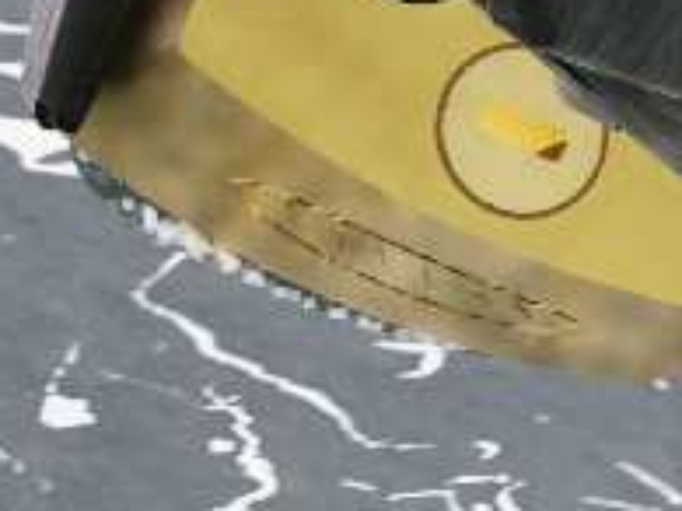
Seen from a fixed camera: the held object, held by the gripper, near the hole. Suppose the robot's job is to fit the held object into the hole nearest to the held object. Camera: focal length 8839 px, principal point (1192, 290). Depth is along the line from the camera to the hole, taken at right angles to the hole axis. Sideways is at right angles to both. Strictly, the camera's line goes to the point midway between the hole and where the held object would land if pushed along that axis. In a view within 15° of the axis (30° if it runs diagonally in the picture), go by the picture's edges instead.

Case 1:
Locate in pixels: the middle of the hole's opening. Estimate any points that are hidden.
(522, 130)
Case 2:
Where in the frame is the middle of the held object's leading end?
(567, 87)
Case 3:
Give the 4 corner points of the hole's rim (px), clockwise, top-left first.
(486, 95), (571, 132), (559, 165), (474, 128)
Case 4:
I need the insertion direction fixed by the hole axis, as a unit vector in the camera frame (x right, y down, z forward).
[-0.35, 0.10, 0.93]
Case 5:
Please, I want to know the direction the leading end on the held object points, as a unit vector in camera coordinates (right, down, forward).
[-0.48, 0.00, 0.88]
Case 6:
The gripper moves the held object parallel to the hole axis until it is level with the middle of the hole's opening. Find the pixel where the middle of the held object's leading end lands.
(432, 147)
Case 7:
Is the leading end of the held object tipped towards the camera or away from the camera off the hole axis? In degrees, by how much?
Can't tell exactly from this view: probably between 20 degrees towards and 14 degrees away. I'd look again from closer, or from another side.
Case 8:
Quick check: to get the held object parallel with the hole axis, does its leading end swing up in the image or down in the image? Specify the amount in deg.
Unclear from this view: somewhere between 20 degrees up and 15 degrees down. I'd look again from closer, or from another side.
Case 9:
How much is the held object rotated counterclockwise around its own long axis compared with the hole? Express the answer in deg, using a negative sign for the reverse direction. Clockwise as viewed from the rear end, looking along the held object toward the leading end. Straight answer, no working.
-23
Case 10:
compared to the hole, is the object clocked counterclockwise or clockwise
clockwise
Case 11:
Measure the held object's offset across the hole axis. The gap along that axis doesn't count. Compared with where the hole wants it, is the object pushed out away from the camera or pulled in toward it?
Pulled in
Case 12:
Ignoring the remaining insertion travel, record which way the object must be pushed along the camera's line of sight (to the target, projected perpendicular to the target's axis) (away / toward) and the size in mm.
Away, 6 mm
